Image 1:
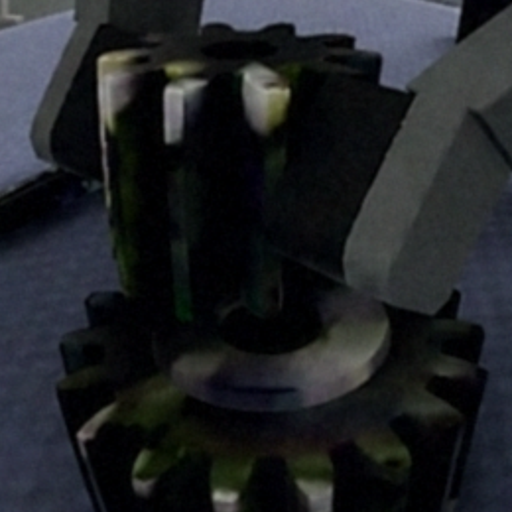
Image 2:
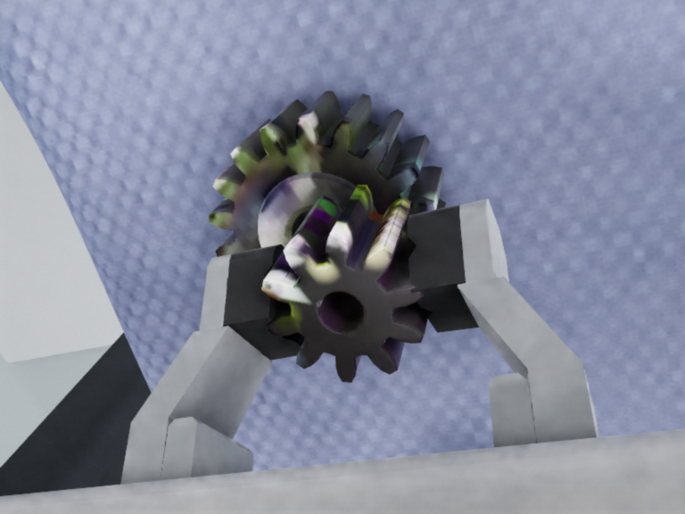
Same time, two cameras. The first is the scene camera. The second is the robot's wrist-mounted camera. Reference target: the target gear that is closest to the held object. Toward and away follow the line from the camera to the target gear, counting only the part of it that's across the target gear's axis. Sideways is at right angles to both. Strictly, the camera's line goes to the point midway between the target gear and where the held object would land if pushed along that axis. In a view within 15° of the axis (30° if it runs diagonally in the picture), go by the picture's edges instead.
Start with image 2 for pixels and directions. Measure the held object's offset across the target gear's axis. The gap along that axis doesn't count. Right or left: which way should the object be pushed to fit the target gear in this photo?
It should be pushed to the left.

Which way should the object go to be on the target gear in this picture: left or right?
left
